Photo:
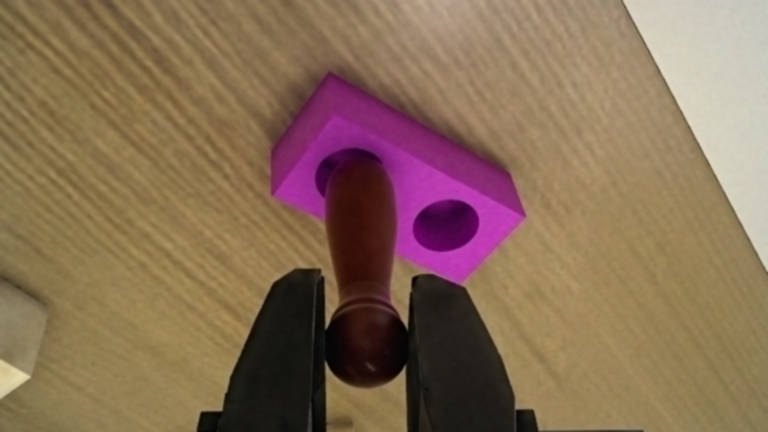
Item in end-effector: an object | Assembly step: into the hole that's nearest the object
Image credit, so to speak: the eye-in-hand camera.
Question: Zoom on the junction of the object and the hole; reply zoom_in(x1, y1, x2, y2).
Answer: zoom_in(270, 100, 540, 370)
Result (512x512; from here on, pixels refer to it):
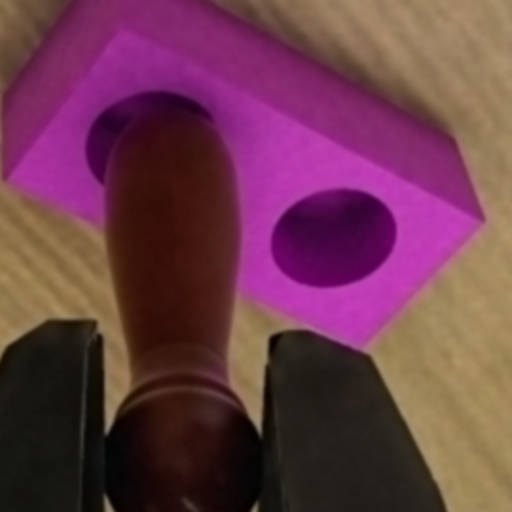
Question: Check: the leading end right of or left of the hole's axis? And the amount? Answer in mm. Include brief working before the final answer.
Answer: Leading end at (170, 155), hole at (153, 147)
Gap along the axis ≈ 2.0 mm
Pushed straight in, it lands at (169, 147)
Its miss has a component of 15.7 px right
Scale that way ≈ 6.98 px/mm
Offset = 15.7 / 6.98 = 2.2 mm
Answer: 2.2 mm right
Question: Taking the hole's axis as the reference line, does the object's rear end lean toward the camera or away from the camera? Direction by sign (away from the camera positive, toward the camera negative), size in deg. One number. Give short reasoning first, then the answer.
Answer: Leading end at (170, 155)
50 mm back along its center line: (179, 386)
If it were straight, that would be at (206, 404)
The difference has a component of 20.7 px toward the camera
At about 6.04 px/mm, that's 20.7 / 6.04 = 3.4 mm
Its rear end leans asin(3.4 / 50) = 4° that way, so its leading end points away from the camera
Answer: -4
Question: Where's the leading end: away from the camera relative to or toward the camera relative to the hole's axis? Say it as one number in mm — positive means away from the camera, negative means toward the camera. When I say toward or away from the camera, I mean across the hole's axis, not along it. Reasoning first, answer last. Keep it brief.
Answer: Leading end at (170, 155), hole at (153, 147)
Gap along the axis ≈ 2.0 mm
Pushed straight in, it lands at (169, 147)
Its miss has a component of 1.7 px away from the camera
Scale that way ≈ 5.64 px/mm
Offset = 1.7 / 5.64 = 0.3 mm
Answer: +0.3
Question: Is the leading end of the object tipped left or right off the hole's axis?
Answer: right
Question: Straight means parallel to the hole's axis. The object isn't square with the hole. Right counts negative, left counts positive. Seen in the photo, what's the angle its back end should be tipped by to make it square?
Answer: -3°
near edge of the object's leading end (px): (163, 105)
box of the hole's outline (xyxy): [85, 91, 220, 201]
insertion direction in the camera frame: [-0.11, -0.62, 0.78]
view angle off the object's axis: 33°
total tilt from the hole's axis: 5°
